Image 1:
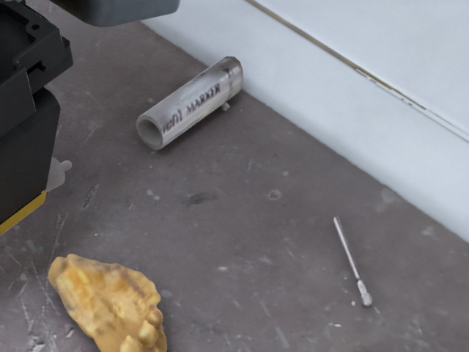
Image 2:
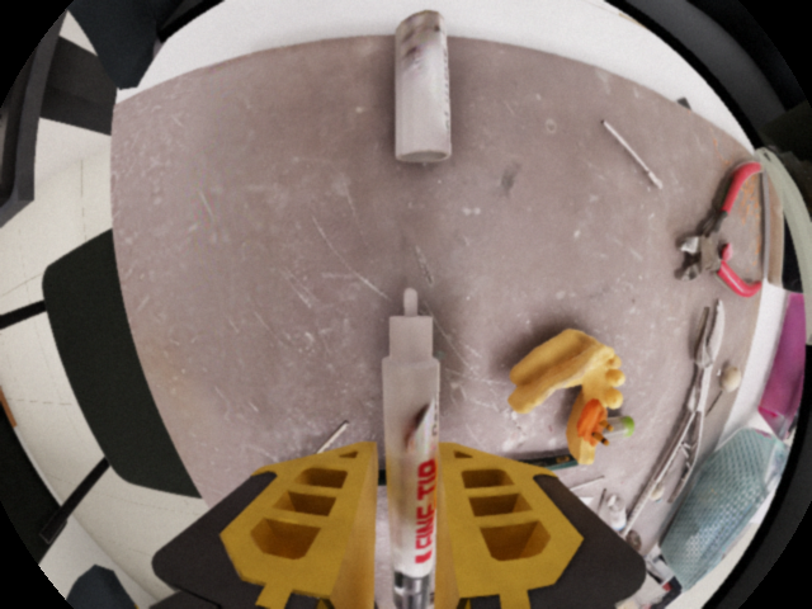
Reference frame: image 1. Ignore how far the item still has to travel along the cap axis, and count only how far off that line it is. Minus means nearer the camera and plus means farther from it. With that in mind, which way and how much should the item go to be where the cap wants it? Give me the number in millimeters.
+3.4 mm
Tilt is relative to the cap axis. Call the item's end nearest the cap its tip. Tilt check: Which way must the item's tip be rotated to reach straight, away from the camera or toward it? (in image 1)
The tip must be rotated 10° toward the camera.
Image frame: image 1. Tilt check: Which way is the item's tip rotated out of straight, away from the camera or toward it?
The tip is rotated 10° away from the camera.
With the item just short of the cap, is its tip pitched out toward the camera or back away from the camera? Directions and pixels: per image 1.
Back away from the camera
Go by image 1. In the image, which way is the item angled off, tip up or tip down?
Tip down
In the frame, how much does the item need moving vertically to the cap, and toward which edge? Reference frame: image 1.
7.3 mm, toward the bottom edge
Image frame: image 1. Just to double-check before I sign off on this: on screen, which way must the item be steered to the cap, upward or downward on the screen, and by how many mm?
Downward, 7.3 mm
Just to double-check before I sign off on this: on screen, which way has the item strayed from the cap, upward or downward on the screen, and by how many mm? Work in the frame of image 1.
Upward, 7.3 mm
